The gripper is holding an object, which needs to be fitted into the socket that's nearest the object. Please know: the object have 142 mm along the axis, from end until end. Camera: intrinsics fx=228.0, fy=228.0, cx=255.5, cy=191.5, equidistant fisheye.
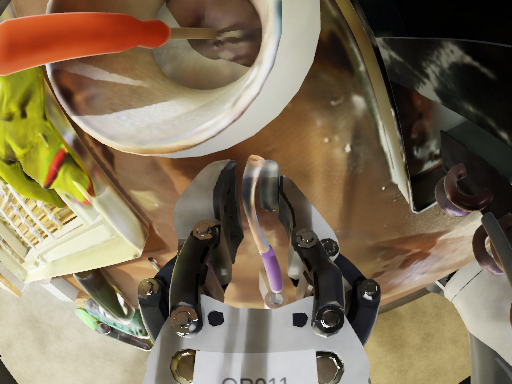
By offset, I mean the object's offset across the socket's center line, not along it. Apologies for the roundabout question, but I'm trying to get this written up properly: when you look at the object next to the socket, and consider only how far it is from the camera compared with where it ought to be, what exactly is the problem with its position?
It's too far from the camera
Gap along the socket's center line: 21 mm
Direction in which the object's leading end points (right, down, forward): [0.16, 0.77, 0.61]

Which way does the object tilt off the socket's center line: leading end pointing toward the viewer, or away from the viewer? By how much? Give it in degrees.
Away, 2.6 deg

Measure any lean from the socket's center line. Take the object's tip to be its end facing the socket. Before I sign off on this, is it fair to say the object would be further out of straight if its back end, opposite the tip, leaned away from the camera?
No
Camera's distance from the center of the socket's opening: 24.4 cm
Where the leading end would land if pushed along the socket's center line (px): (275,297)
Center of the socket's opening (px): (276,299)
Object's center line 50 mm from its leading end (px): (271,259)
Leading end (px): (276,287)
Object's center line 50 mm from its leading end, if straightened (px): (280,257)
